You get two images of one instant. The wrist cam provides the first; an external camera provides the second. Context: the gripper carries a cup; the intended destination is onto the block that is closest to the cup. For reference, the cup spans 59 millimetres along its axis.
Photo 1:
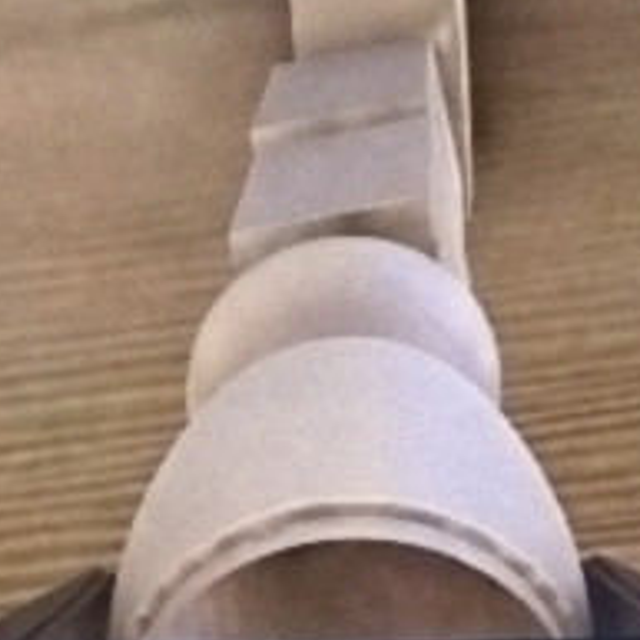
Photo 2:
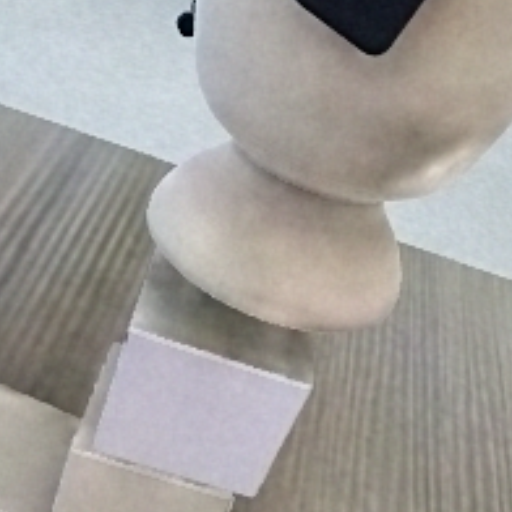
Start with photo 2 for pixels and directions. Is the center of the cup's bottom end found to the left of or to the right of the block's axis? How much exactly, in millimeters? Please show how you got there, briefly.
Leading end at (273, 250), block at (235, 298)
Gap along the axis ≈ 11.5 mm
Pushed straight on, it lands at (250, 304)
Its miss has a component of 16.1 px right
Scale that way ≈ 6.13 px/mm
Offset = 16.1 / 6.13 = 2.6 mm
So: 2.6 mm right

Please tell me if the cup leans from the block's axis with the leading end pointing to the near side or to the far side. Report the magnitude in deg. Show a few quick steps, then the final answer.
Leading end at (273, 250)
30 mm back along its center line: (346, 73)
If it were straight, that would be at (346, 80)
The difference has a component of 7.0 px to the far side
At about 2.76 px/mm, that's 7.0 / 2.76 = 2.5 mm
Its tail end leans asin(2.5 / 30) = 5° that way, so its leading end points to the near side
So: 5° to the near side

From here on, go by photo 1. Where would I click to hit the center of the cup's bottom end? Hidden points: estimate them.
(344, 382)

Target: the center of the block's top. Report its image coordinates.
(349, 316)

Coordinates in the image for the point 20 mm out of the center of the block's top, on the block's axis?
(338, 402)

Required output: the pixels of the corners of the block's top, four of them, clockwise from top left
(222, 237), (428, 196), (475, 394), (273, 432)

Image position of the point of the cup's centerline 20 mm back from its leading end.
(346, 479)

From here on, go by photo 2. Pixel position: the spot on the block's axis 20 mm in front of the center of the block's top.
(276, 199)

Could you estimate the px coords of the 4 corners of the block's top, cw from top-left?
(164, 221), (323, 275), (316, 385), (129, 325)

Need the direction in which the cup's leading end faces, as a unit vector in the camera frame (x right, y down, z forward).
[-0.34, 0.79, 0.52]

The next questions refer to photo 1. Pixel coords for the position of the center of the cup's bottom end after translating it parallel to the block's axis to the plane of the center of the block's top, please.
(350, 334)

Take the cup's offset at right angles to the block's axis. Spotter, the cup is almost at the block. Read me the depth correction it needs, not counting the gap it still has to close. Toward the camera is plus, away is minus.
+2.6 mm
